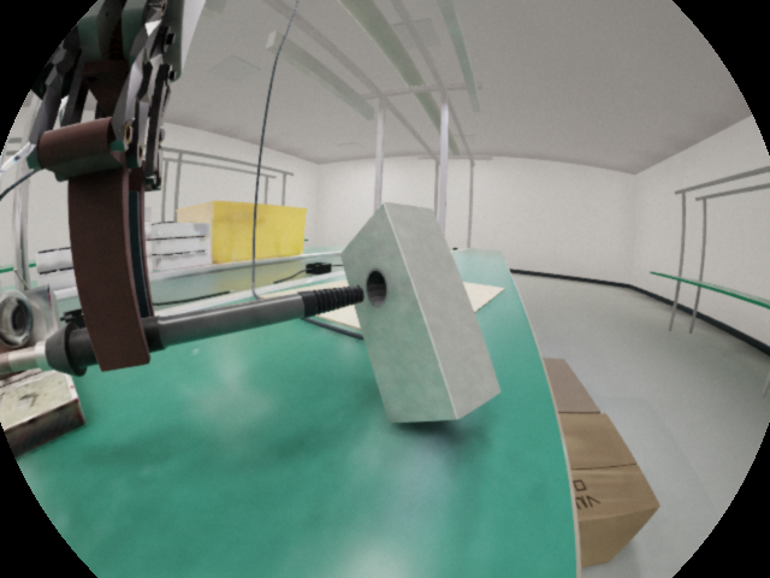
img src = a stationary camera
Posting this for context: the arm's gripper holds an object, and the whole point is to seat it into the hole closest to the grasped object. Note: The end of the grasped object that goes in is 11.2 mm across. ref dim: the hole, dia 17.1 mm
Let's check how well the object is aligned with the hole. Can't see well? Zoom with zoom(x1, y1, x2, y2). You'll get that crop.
zoom(290, 200, 420, 330)
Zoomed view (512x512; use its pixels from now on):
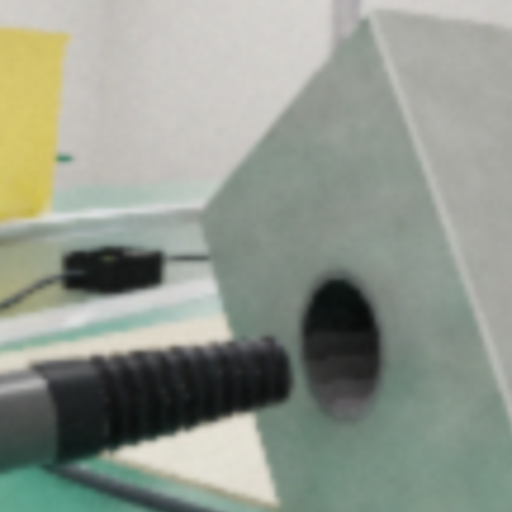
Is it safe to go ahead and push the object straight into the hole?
Not yet. Tilt the object's tail end 4° up in the image, pivoting on its leading end. Then guide it straight in.
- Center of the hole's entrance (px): [339, 346]
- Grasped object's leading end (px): [279, 369]
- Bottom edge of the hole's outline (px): [346, 414]
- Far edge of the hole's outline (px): [303, 350]
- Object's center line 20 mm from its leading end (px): [130, 398]
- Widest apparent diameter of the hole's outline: 136 px
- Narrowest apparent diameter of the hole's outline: 76 px
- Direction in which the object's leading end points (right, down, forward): [0.80, -0.16, 0.58]
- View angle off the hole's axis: 56°
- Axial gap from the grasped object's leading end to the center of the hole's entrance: 9.3 mm
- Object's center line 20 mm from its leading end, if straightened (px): [129, 384]
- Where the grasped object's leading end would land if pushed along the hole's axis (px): [341, 362]
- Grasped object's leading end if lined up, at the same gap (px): [277, 352]
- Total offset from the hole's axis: 2.0 mm
